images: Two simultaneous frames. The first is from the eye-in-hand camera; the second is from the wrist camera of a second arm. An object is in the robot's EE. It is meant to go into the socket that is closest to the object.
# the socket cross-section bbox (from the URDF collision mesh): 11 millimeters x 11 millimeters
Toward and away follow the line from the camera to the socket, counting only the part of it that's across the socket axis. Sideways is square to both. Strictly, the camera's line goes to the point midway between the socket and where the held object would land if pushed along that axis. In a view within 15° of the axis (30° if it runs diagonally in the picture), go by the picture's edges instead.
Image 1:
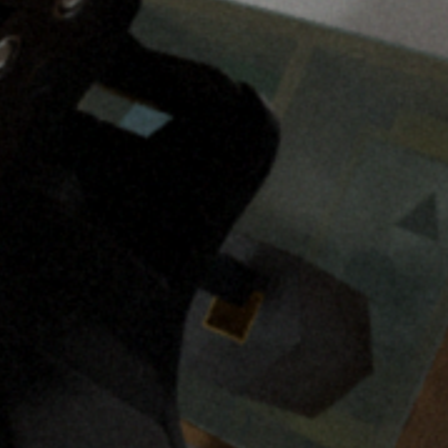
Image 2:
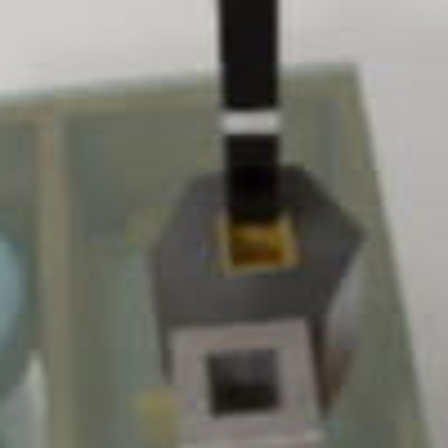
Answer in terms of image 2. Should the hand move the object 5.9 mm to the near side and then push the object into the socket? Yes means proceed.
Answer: No. Twist the object 6 deg counterclockwise, as seen from its tail end. Then make that move, and guide it straight in.
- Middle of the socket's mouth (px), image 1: [233, 310]
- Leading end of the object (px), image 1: [242, 285]
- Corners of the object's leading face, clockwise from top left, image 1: [238, 262], [264, 277], [247, 308], [221, 293]
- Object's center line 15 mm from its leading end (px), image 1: [210, 268]
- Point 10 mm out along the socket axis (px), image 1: [211, 300]
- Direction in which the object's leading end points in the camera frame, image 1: [0.55, 0.26, 0.79]
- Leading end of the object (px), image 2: [254, 211]
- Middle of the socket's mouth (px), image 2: [257, 240]
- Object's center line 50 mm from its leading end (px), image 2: [248, 4]
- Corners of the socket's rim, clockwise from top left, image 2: [223, 219], [284, 213], [292, 262], [229, 268]
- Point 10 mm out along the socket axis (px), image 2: [256, 205]
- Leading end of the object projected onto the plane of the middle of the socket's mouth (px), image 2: [254, 214]
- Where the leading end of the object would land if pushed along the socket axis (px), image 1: [244, 286]
